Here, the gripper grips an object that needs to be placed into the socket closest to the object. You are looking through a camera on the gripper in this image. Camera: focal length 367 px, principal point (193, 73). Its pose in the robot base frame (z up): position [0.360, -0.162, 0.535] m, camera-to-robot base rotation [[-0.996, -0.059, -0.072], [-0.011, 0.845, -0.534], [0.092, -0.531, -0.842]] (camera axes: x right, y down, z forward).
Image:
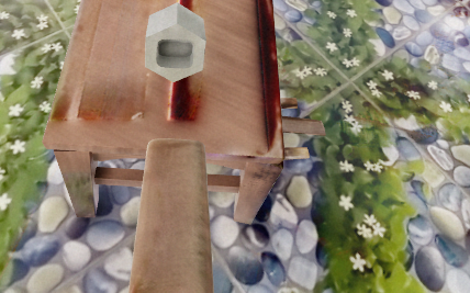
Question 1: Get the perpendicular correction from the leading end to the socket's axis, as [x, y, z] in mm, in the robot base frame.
[1.2, 4.3, -8.8]

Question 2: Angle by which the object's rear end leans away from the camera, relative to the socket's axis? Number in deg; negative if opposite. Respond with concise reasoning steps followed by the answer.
Leading end at (175, 153)
50 mm back along its center line: (172, 240)
If it were straight, that would be at (174, 240)
The difference has a component of 0.6 px nearer to the camera
At about 1.49 px/mm, that's 0.6 / 1.49 = 0.4 mm
Its rear end leans asin(0.4 / 50) = 0° that way
So: 0

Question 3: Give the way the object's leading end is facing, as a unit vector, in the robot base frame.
[-0.02, -0.90, -0.44]

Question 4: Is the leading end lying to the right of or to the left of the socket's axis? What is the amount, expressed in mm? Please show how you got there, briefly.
Leading end at (175, 153), socket at (175, 54)
Gap along the axis ≈ 126.0 mm
Pushed straight in, it lands at (177, 43)
Its miss has a component of 2.0 px to the right
Scale that way ≈ 1.22 px/mm
Offset = 2.0 / 1.22 = 1.6 mm
So: 1.6 mm right

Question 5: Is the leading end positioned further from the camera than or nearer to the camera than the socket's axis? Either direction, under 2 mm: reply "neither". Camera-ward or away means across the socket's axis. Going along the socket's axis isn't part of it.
nearer

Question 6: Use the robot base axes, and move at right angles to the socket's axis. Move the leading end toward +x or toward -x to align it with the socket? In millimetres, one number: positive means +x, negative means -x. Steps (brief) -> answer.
Move to the right ≈ -1.7 mm, along [-1.00, -0.02, 0.04]
Move further from the camera ≈ 9.7 mm, along [-0.05, 0.44, -0.90]
x: -1.7 × -1.0 + 9.7 × -0.05 = 1.2 mm
So: +1.2

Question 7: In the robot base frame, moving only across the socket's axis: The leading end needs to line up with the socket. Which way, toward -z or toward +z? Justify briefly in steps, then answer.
Move to the right ≈ -1.7 mm, along [-1.00, -0.02, 0.04]
Move further from the camera ≈ 9.7 mm, along [-0.05, 0.44, -0.90]
z: -1.7 × 0.04 + 9.7 × -0.9 = -8.8 mm
So: -z

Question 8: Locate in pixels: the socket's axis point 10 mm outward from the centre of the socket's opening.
(175, 60)

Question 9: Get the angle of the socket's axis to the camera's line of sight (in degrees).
29

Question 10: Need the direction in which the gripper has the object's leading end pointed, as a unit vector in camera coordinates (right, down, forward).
[-0.02, -0.52, 0.85]

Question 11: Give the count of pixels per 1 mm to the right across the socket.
1.2
